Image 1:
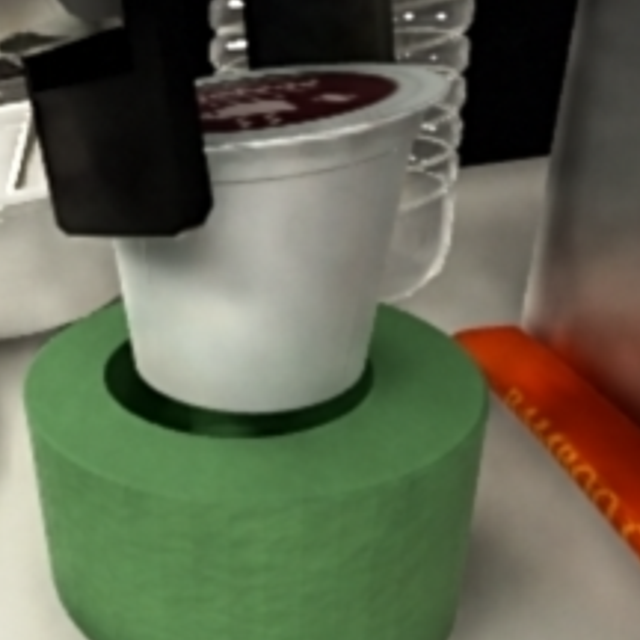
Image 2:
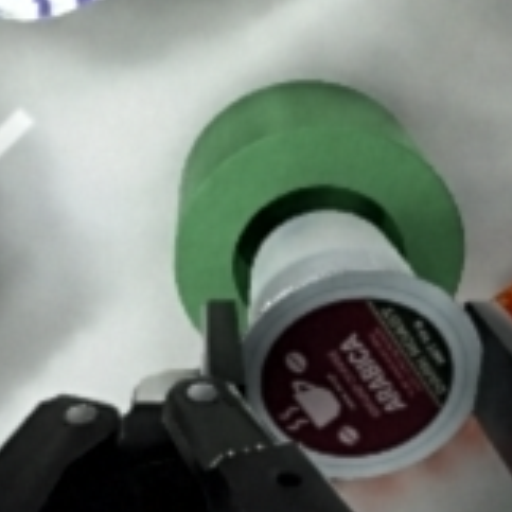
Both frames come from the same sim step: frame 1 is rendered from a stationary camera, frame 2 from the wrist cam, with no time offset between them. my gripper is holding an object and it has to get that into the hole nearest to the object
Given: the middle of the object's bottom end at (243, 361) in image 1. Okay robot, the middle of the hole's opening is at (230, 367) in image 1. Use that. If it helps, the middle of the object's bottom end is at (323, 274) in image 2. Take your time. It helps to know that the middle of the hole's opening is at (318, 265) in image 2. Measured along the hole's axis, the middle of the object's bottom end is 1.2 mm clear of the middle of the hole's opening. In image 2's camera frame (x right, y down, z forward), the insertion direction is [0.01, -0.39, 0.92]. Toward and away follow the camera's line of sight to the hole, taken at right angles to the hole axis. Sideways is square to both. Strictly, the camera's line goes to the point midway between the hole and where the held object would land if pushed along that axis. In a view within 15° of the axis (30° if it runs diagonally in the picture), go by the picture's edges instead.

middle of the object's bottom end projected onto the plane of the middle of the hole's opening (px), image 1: (243, 367)
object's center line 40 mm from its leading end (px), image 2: (351, 367)
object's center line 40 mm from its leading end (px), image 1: (243, 130)
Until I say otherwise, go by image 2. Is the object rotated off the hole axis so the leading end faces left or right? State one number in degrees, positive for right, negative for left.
-1
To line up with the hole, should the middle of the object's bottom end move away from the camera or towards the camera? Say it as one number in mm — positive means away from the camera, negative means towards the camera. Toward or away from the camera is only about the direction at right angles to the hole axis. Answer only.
-2
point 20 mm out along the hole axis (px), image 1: (228, 261)
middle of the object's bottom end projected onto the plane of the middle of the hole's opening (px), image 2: (322, 272)
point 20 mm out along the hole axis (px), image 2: (330, 306)
